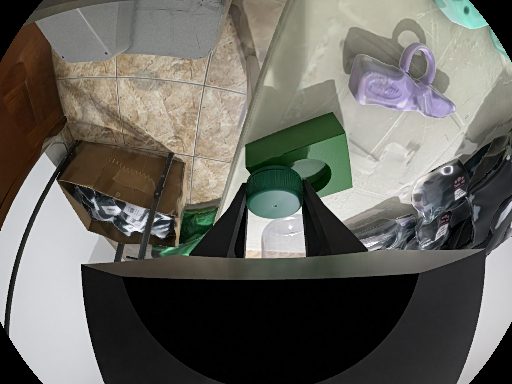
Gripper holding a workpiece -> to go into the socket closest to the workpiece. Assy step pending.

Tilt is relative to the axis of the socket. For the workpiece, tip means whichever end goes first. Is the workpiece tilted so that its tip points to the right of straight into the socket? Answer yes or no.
yes

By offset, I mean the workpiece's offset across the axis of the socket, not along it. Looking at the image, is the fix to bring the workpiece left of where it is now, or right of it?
The fix is to bring it right.

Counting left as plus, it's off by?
23.7 mm

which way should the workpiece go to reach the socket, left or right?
right
